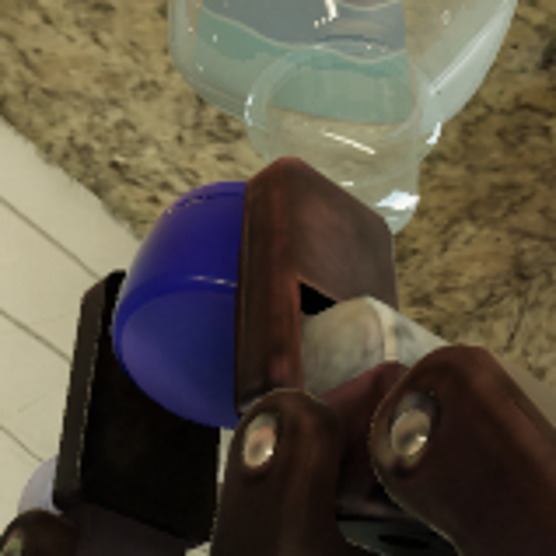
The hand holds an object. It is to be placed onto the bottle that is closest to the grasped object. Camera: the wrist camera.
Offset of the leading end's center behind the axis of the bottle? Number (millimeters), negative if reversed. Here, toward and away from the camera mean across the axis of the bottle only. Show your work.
Leading end at (250, 256), bottle at (343, 201)
Gap along the axis ≈ 14.5 mm
Pushed straight on, it lands at (256, 184)
Its miss has a component of 13.8 px toward the viewer
Scale that way ≈ 4.41 px/mm
Offset = 13.8 / 4.41 = 3.1 mm
So: -3.1
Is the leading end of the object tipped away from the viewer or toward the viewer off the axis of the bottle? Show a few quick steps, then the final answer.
Leading end at (250, 256)
20 mm back along its center line: (220, 354)
If it were straight, that would be at (239, 372)
The difference has a component of 13.9 px toward the viewer
At about 4.19 px/mm, that's 13.9 / 4.19 = 3.3 mm
Its tail end leans asin(3.3 / 20) = 9° that way, so its leading end points away from the viewer
So: away
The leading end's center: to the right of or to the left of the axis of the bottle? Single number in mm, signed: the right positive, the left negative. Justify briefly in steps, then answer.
Leading end at (250, 256), bottle at (343, 201)
Gap along the axis ≈ 14.5 mm
Pushed straight on, it lands at (256, 184)
Its miss has a component of 87.6 px to the left
Scale that way ≈ 6.54 px/mm
Offset = 87.6 / 6.54 = 13.4 mm
So: -13.4
